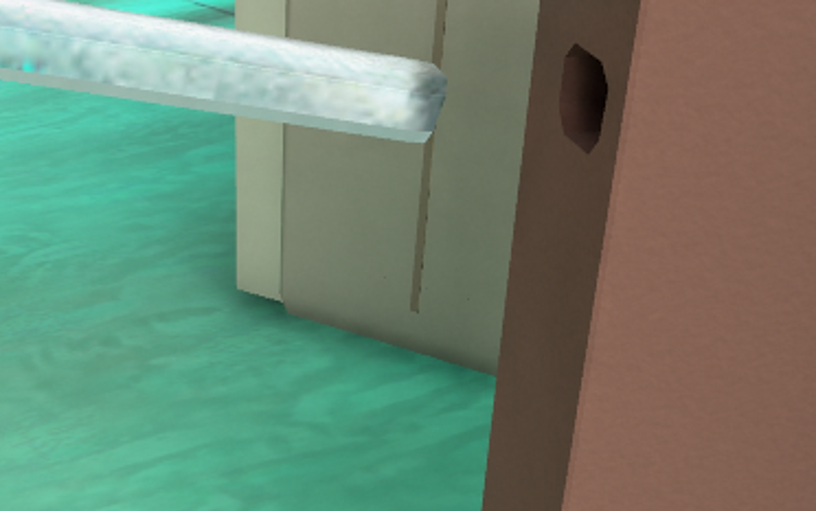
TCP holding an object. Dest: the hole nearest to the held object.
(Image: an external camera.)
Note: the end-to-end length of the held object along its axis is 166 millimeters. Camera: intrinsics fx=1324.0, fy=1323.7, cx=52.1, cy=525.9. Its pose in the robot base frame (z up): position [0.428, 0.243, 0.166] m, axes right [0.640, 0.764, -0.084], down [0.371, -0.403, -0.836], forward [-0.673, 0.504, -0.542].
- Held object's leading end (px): (429, 103)
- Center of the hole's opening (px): (582, 99)
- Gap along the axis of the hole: 1.31 cm
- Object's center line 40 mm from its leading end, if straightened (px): (41, 139)
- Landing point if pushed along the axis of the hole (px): (557, 92)
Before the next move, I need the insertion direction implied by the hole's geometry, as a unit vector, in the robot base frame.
[0.62, 0.78, 0.00]
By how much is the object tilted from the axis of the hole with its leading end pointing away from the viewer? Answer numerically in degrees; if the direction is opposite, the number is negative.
4.7
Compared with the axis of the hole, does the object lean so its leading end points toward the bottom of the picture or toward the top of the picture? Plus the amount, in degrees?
Down, 13.7°
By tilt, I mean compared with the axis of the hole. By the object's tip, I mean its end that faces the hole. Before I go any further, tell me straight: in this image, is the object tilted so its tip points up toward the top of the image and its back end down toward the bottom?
No
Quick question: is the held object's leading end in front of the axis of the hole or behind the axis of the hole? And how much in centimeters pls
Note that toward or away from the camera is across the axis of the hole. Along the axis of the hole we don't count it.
Behind, 0.65 cm
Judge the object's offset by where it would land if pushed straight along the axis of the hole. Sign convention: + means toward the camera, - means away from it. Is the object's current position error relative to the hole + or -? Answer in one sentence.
The error is -.
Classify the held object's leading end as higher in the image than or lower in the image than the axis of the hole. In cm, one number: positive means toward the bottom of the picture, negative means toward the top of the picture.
-0.09
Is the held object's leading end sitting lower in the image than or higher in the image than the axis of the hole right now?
Higher
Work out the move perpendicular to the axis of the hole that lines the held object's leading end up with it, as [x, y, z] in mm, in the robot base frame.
[5.1, -4.1, 1.0]
